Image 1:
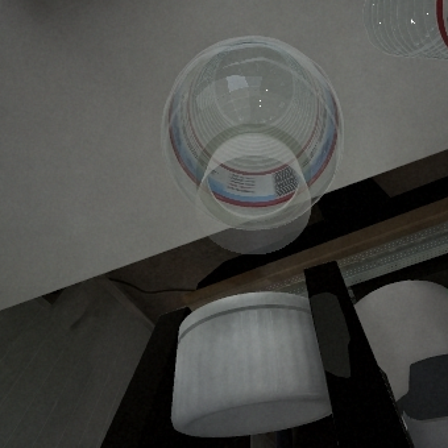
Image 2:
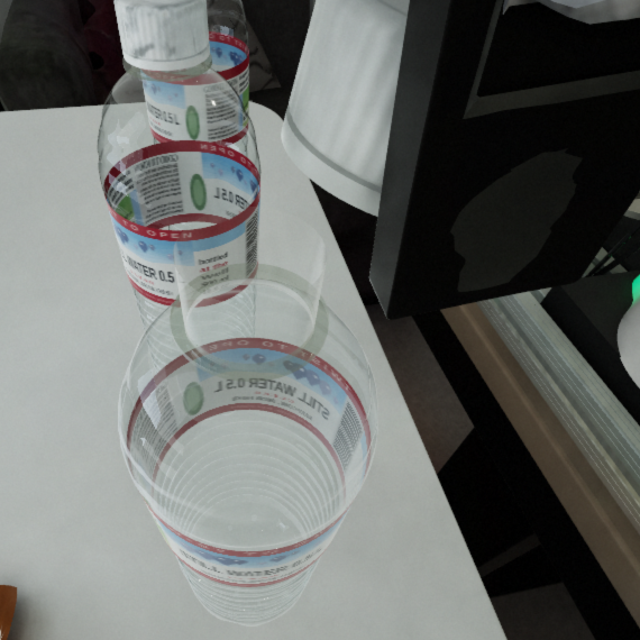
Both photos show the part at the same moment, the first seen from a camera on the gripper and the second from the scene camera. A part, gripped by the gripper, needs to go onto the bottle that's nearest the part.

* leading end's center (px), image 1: [253, 330]
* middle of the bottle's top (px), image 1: [253, 183]
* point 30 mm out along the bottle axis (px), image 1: [254, 265]
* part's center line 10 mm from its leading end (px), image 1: [259, 388]
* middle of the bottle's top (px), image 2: [249, 313]
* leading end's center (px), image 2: [391, 163]
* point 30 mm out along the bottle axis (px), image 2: [251, 138]
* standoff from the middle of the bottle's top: 29.3 mm
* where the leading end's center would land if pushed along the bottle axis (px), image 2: [345, 331]
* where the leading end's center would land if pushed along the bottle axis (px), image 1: [253, 238]

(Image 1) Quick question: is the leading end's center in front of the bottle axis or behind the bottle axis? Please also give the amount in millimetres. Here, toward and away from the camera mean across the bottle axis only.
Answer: behind, 17.8 mm

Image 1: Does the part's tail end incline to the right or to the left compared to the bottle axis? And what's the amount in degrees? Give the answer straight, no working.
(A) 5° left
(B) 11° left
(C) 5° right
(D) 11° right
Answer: C

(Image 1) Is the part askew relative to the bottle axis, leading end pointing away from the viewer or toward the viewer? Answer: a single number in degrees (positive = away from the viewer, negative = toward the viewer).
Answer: -11

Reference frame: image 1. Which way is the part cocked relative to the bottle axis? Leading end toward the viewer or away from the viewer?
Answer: toward

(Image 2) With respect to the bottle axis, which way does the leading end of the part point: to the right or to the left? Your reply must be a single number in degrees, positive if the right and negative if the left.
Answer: -11

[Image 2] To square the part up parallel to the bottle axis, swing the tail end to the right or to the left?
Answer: left
